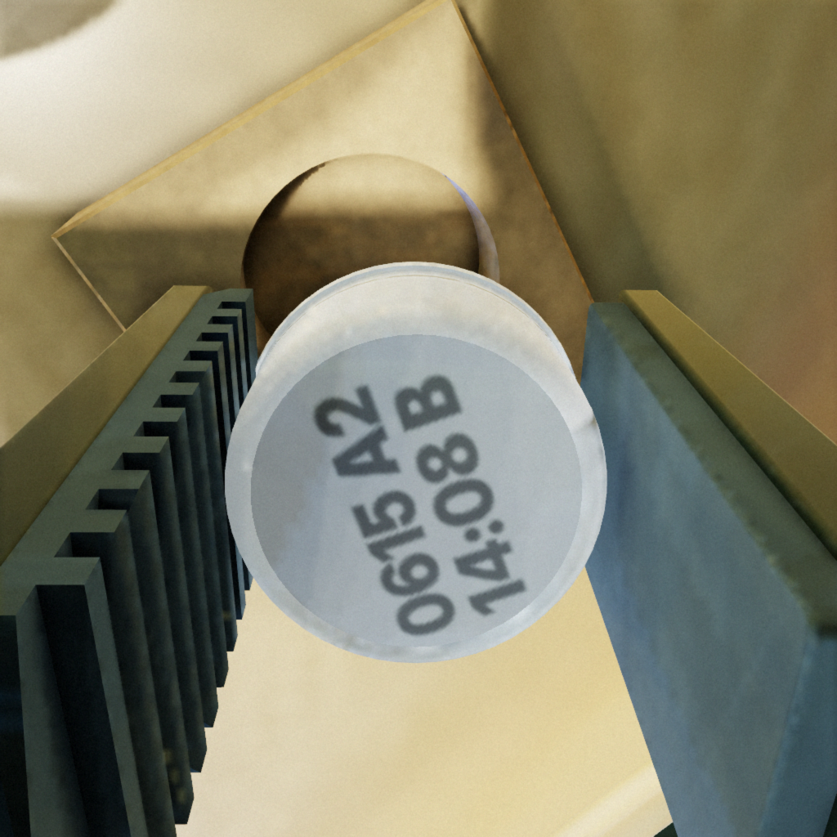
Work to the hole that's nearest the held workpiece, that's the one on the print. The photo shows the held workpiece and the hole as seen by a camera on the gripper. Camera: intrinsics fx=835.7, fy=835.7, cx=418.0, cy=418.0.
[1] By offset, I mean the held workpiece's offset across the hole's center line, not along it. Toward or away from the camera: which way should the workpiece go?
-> Toward the camera
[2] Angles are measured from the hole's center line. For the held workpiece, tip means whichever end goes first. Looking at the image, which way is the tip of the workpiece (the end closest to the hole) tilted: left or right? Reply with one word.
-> right
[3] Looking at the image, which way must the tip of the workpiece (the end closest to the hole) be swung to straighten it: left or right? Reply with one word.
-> left
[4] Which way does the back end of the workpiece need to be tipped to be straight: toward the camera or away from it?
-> The back end needs to be tipped away from the camera.
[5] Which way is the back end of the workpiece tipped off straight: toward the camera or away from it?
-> The back end is tipped toward the camera.
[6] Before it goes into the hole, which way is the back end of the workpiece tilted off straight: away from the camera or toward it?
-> The back end is tilted 11.4° toward the camera.
